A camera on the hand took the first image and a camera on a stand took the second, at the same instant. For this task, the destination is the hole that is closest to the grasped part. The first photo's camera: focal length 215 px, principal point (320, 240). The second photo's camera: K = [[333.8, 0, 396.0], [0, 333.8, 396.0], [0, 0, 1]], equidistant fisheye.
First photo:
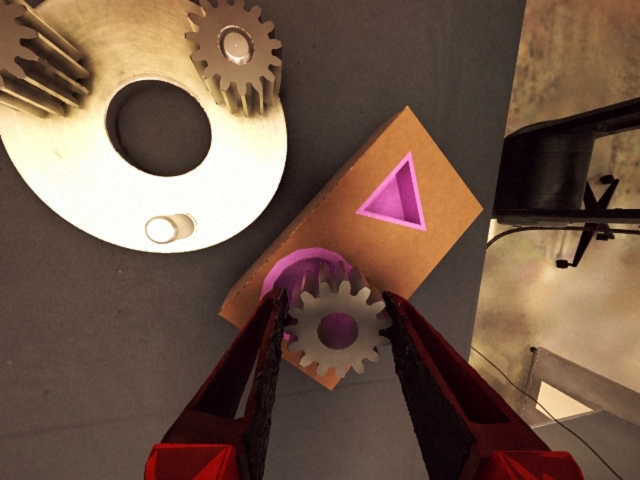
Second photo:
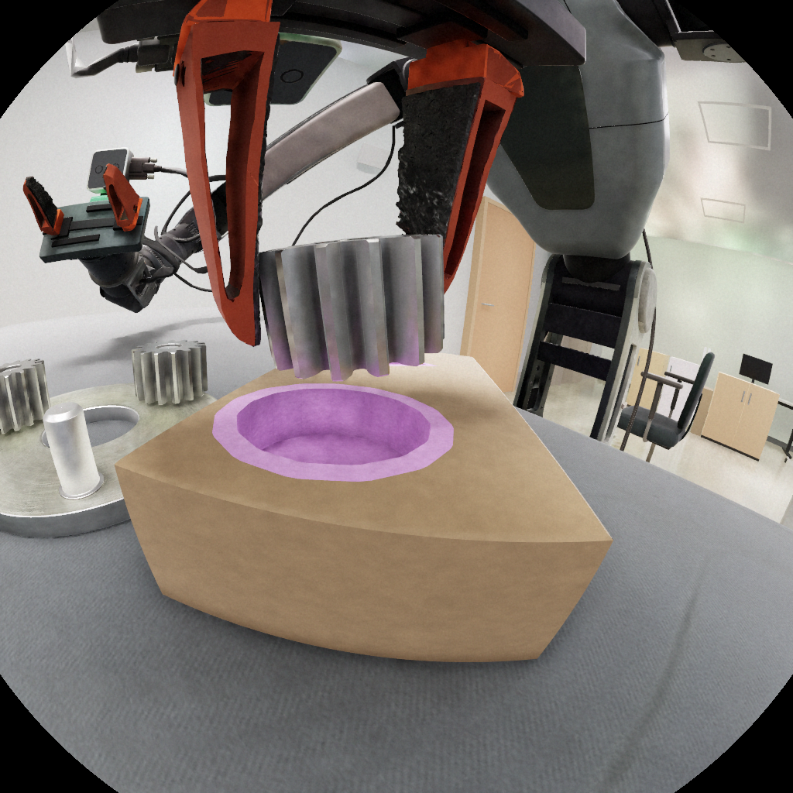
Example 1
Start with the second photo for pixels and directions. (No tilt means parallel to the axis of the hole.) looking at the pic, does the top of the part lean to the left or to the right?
left
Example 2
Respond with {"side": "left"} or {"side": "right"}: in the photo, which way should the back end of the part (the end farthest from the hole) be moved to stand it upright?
{"side": "right"}
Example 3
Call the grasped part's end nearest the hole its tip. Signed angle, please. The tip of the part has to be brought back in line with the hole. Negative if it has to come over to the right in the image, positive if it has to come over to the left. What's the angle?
10°
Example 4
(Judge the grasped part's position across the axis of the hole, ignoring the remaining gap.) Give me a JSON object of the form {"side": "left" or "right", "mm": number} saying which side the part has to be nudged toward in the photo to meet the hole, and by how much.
{"side": "left", "mm": 4.6}
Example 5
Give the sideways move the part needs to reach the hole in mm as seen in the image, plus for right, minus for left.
-4.6 mm
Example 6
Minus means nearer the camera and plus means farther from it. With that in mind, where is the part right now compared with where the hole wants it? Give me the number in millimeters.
+7.3 mm
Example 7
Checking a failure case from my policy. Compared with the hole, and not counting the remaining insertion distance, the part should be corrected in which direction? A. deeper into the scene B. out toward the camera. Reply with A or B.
B
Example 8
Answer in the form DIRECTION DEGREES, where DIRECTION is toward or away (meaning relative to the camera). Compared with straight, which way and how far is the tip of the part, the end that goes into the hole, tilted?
away 10
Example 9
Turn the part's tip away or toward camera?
toward
